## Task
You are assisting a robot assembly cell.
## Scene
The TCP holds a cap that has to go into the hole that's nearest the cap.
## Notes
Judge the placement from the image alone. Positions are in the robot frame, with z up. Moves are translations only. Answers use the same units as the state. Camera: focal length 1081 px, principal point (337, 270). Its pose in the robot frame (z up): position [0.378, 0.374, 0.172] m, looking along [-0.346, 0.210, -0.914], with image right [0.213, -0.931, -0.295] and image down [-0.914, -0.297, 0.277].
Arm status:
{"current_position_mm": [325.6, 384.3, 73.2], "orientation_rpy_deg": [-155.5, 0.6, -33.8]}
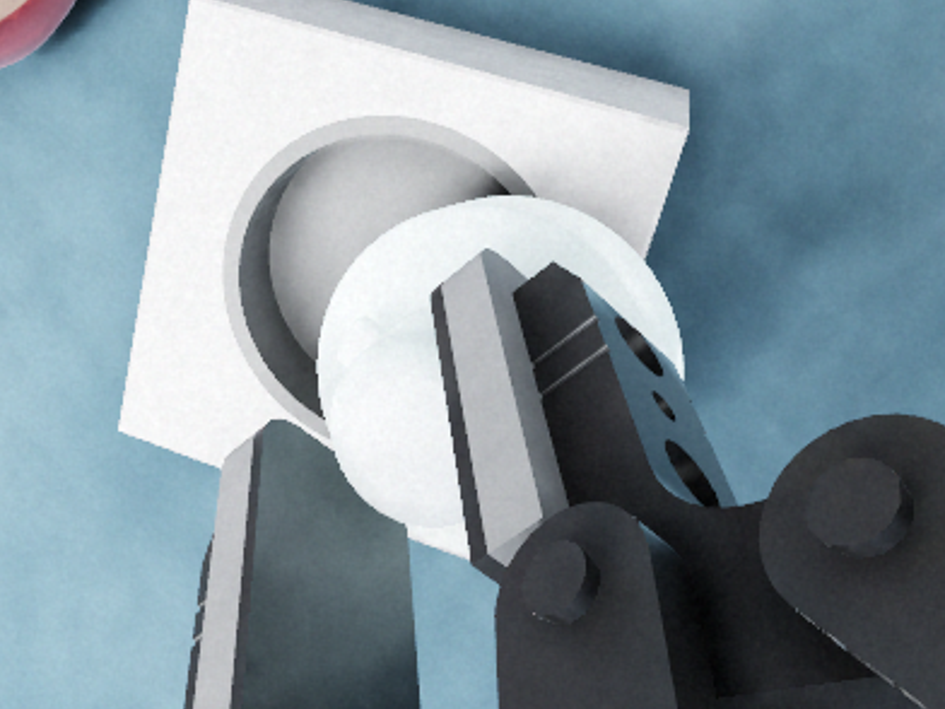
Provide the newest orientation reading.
[-155.5, 0.6, -33.8]

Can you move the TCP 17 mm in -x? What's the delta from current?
[-17.0, 0.0, 0.0]

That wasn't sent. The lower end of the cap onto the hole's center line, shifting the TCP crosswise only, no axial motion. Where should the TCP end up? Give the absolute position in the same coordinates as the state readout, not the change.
[326.6, 403.0, 73.2]
